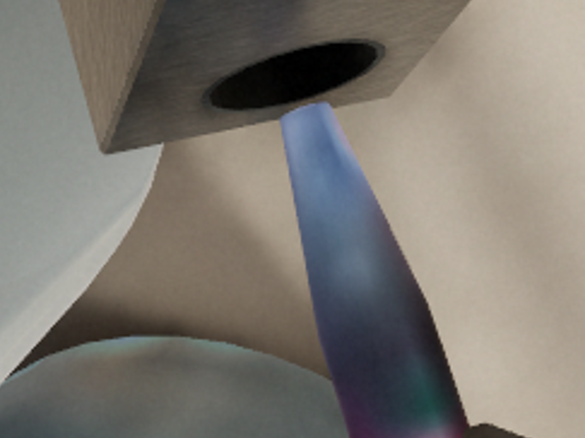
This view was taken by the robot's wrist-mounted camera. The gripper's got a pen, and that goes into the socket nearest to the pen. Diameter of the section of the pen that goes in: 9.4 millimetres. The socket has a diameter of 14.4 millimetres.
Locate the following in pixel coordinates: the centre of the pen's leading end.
[304, 111]
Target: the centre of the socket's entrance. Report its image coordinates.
[293, 77]
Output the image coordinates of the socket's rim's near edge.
[286, 52]
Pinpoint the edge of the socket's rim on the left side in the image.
[209, 102]
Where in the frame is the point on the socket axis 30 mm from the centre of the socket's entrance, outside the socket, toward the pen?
[395, 425]
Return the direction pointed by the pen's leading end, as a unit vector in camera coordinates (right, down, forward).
[-0.31, -0.95, 0.09]
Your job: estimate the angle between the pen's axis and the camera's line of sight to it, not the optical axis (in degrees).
79°
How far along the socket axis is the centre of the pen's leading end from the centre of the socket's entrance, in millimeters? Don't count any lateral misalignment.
3.2 mm
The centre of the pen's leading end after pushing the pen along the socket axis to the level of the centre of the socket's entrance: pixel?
[294, 76]
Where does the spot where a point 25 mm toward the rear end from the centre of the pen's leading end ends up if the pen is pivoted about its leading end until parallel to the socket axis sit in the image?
[389, 402]
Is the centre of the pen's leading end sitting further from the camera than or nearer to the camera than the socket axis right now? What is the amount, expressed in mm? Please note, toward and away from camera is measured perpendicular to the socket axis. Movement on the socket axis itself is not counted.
nearer, 0.4 mm
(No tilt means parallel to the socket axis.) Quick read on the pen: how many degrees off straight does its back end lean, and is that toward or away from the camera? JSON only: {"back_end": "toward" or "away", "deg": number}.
{"back_end": "away", "deg": 3}
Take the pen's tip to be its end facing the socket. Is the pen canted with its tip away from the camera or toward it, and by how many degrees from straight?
Tip toward the camera, 3°
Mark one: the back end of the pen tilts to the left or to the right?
right
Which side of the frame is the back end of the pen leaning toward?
Right
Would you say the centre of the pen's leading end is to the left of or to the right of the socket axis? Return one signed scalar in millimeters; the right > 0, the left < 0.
0.1
